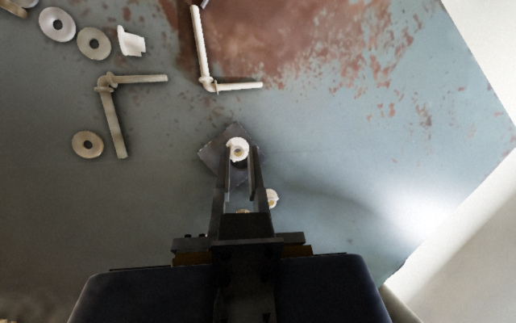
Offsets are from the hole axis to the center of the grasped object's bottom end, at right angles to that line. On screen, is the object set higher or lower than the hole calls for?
higher
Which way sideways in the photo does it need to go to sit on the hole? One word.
right
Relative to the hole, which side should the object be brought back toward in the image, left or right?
Right
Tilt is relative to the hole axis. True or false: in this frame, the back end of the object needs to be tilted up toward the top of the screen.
True
